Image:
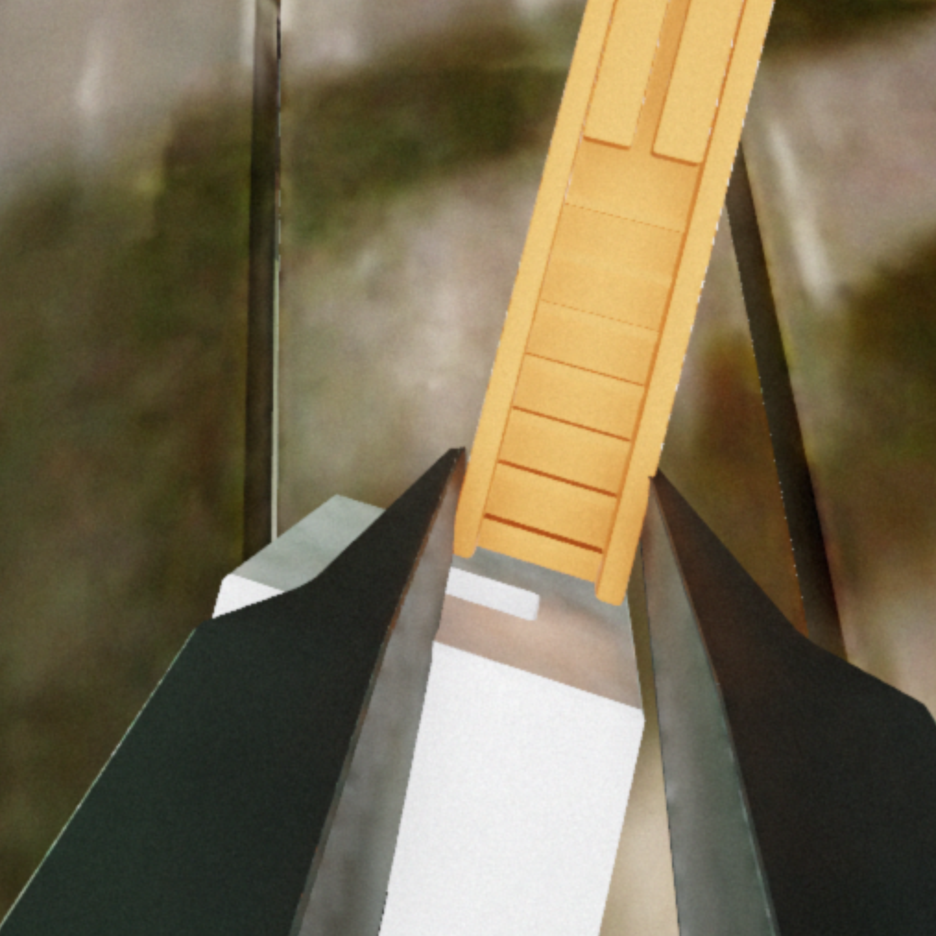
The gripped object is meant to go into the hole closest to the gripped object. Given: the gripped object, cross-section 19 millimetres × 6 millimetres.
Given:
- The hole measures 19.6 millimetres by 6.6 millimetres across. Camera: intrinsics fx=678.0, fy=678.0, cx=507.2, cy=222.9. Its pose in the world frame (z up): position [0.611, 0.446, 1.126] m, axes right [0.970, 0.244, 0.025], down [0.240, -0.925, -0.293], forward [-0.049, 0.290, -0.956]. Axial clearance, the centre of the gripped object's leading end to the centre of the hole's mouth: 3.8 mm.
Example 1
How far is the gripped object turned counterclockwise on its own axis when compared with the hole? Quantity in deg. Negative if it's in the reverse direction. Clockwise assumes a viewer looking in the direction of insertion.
2
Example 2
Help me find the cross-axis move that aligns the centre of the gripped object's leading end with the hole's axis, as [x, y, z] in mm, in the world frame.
[-8.3, 0.2, -1.0]
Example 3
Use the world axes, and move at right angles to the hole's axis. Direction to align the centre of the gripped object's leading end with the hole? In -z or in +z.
-z
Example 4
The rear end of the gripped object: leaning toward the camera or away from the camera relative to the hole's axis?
toward
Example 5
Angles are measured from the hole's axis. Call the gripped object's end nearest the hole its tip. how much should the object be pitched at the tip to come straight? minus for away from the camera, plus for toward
+4°
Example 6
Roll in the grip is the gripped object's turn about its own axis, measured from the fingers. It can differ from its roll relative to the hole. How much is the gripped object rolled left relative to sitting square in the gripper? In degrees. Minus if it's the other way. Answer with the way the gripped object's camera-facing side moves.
2
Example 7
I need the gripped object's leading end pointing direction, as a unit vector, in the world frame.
[-0.01, -0.96, -0.27]
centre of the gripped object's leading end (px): (533, 568)
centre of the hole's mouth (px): (450, 580)
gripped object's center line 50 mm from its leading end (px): (648, 118)
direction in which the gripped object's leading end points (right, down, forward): [-0.25, 0.97, -0.03]
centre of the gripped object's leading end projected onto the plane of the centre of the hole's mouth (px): (525, 604)
